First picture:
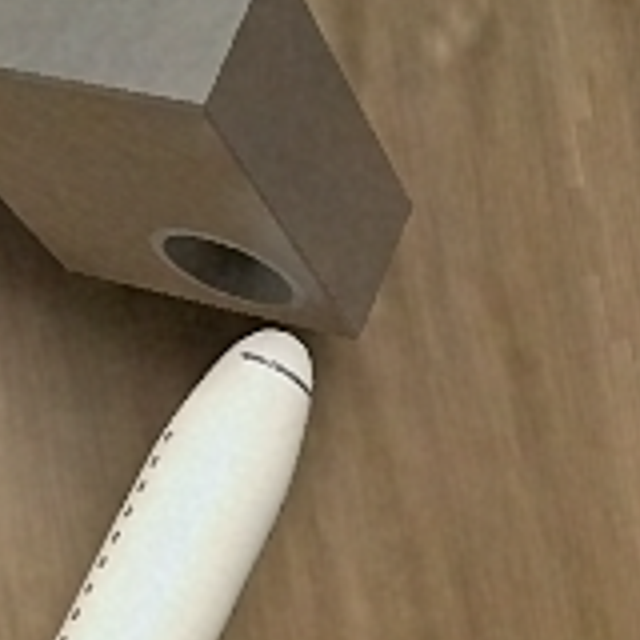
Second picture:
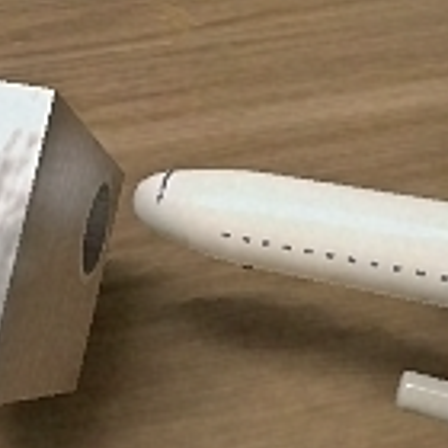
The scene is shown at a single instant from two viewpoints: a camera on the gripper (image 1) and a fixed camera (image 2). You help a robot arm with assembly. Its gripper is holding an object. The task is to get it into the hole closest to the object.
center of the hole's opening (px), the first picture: [227, 270]
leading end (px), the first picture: [288, 333]
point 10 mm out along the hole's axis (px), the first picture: [193, 348]
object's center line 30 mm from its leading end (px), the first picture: [176, 564]
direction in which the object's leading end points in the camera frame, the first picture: [0.43, -0.85, 0.29]
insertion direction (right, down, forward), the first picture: [0.39, -0.90, 0.21]
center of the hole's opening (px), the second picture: [96, 229]
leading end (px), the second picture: [132, 196]
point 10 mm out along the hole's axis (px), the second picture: [154, 240]
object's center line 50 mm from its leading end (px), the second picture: [445, 255]
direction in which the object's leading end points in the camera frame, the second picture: [-0.89, -0.20, 0.40]
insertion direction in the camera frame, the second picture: [-0.93, -0.20, 0.31]
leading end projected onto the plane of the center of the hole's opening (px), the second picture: [112, 193]
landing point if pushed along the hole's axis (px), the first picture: [300, 306]
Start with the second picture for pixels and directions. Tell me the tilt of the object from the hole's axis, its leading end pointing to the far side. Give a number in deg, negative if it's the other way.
+6
